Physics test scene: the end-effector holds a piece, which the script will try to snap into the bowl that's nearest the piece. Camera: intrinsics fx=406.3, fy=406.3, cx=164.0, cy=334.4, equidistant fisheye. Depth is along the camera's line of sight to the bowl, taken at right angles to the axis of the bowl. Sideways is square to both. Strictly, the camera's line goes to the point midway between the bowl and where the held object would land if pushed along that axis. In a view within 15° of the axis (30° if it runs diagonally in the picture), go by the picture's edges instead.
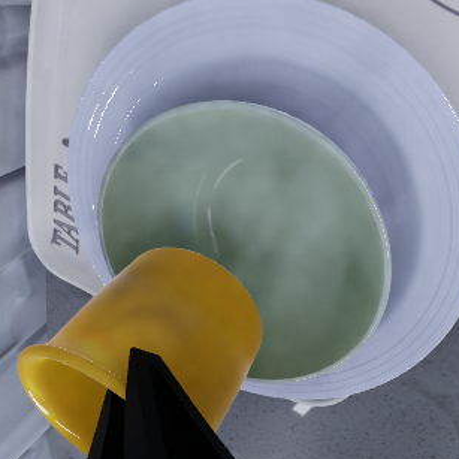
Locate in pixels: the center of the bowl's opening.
(227, 263)

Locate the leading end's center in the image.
(192, 310)

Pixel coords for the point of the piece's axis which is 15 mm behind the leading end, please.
(176, 332)

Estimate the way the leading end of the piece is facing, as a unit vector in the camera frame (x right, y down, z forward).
[0.51, -0.65, 0.57]

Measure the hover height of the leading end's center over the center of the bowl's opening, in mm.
11.6

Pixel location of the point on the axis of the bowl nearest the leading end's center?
(217, 276)

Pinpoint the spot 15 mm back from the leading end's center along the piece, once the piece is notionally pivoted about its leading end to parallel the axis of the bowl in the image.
(176, 330)

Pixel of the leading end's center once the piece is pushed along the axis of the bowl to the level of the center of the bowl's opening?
(203, 297)

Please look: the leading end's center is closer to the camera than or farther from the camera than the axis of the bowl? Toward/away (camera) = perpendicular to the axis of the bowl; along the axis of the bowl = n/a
Farther

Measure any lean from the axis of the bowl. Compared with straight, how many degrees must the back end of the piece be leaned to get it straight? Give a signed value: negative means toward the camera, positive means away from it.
-6°

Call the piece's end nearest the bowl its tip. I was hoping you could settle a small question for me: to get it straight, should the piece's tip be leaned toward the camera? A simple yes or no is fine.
No
